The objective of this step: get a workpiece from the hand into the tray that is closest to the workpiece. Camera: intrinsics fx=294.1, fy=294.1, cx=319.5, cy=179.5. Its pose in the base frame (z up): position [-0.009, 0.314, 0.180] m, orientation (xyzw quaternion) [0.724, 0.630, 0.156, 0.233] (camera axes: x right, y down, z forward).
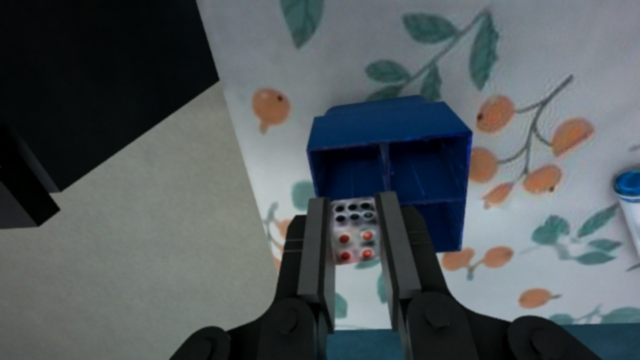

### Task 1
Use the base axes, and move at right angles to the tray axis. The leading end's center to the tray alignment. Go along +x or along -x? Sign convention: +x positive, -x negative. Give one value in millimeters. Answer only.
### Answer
-4.5
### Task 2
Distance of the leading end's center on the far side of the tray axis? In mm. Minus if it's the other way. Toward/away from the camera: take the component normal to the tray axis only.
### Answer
4.5
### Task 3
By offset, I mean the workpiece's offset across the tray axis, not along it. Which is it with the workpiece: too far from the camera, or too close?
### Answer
Too far from the camera, 4.5 mm.
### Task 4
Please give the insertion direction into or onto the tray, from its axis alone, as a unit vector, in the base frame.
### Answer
[0.00, 0.00, -1.00]
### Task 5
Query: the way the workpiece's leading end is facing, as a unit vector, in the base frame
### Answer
[-0.01, -0.01, -1.00]
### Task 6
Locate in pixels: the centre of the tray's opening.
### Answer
(351, 179)
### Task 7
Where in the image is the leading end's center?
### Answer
(353, 215)
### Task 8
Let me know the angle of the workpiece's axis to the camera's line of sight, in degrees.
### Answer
40°
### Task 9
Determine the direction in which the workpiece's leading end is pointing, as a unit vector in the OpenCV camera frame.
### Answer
[0.06, -0.54, 0.84]
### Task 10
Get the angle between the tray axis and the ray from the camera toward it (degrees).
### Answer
32°
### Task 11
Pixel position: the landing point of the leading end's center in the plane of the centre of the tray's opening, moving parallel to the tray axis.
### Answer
(352, 188)
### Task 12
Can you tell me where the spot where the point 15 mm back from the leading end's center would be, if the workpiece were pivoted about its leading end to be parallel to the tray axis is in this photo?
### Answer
(354, 244)
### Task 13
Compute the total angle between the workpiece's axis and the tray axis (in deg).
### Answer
1°
